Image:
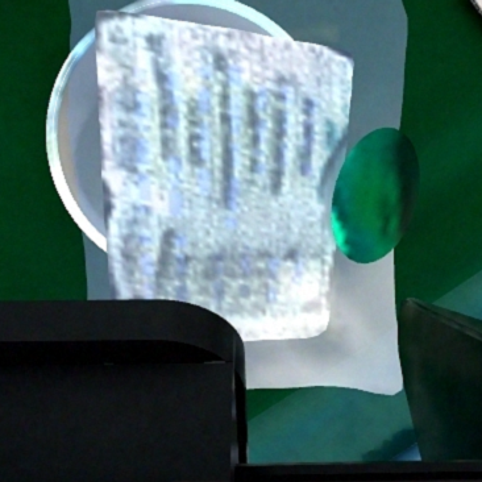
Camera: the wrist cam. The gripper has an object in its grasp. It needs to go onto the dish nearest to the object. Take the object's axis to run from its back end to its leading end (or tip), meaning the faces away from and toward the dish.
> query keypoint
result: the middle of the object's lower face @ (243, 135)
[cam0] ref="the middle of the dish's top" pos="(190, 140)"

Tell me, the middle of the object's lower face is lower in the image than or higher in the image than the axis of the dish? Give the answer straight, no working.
higher
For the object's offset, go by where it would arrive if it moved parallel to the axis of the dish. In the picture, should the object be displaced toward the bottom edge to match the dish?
Yes
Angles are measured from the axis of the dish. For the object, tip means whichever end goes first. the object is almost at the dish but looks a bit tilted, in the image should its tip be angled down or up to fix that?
its tip should be angled up.
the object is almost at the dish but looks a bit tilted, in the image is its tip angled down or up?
its tip is angled down.
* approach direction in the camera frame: [-0.05, -0.16, 0.99]
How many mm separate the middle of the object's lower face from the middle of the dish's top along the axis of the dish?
Hard to tell from nearly end-on: roughly 13 to 34 mm. A side view would settle it.
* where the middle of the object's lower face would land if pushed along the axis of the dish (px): (244, 135)
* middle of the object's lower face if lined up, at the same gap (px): (179, 140)
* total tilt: 8 degrees
